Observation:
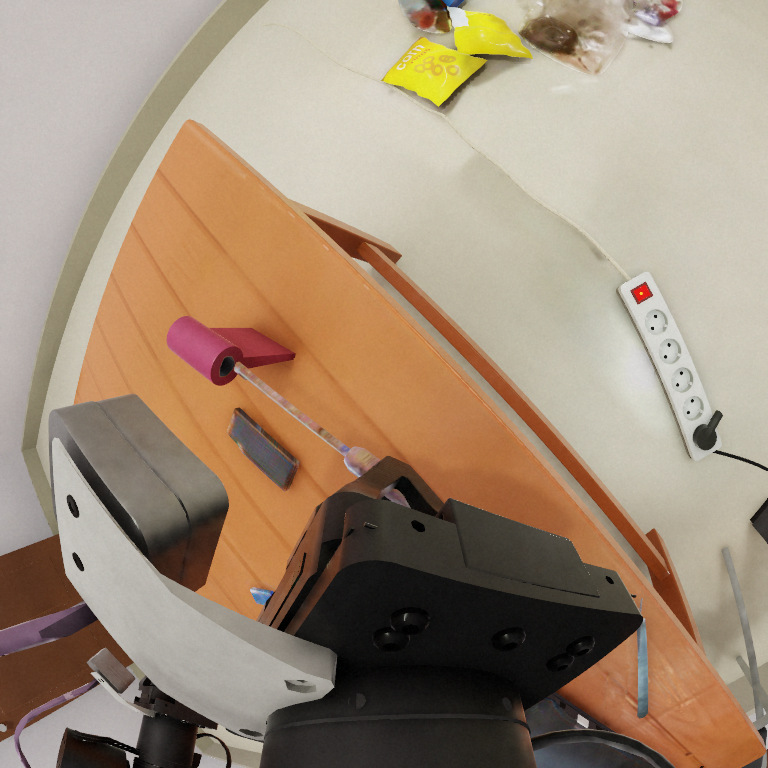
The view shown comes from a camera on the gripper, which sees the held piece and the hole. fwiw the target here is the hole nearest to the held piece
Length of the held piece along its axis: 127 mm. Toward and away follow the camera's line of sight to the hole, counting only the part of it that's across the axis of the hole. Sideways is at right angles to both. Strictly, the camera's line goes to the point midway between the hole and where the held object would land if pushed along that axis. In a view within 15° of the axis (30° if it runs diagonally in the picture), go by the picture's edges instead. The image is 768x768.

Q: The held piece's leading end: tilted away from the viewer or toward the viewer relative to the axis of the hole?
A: toward

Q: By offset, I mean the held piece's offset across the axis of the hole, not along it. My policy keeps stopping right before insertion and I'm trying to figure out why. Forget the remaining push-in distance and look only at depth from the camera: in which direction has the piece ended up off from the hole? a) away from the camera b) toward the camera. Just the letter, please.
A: a

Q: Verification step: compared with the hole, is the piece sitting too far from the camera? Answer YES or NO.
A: YES

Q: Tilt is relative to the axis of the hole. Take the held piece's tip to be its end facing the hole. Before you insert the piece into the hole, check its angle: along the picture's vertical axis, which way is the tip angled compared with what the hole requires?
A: Up

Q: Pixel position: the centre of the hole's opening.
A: (227, 366)

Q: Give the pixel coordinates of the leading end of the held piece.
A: (236, 365)

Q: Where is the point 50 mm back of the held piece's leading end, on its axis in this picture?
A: (308, 423)

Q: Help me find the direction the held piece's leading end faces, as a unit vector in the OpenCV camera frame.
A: [-0.80, -0.53, 0.28]

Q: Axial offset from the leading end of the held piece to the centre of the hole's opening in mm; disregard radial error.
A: 1 mm

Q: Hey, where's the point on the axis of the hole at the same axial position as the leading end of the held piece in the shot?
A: (228, 367)

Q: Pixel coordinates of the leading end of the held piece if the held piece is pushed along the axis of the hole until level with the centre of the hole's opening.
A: (235, 365)

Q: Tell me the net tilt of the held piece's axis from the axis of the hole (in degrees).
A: 5 degrees
